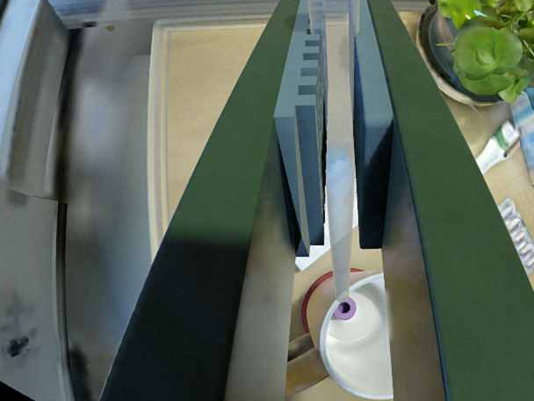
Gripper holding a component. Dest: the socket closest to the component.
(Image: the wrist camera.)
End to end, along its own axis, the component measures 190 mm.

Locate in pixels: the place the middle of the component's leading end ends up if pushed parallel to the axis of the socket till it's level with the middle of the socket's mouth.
[344, 307]
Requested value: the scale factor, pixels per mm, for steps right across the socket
1.3
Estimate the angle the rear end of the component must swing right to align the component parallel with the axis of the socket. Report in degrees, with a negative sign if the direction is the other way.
-0.8
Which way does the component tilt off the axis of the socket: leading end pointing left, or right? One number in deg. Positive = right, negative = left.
-0.8
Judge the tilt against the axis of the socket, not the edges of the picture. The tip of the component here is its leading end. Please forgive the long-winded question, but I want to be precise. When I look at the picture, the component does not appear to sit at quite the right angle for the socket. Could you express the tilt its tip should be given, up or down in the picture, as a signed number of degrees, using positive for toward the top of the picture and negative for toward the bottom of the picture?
+7.1°
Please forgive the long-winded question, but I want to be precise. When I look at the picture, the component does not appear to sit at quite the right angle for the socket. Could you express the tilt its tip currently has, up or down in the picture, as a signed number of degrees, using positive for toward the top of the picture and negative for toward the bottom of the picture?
-7.1°
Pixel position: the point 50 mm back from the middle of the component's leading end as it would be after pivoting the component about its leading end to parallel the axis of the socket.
[340, 286]
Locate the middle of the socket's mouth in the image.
[344, 307]
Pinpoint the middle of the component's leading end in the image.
[342, 296]
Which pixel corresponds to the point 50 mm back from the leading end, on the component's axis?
[341, 272]
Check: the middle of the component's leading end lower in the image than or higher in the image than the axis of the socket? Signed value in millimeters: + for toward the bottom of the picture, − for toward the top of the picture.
-0.2
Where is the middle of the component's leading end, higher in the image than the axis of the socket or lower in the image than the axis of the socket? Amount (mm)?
Higher, 0.2 mm
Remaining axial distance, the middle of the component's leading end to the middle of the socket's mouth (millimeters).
Can't tell exactly from nearly end-on: probably 84 to 118 mm. A look from the side would settle it.
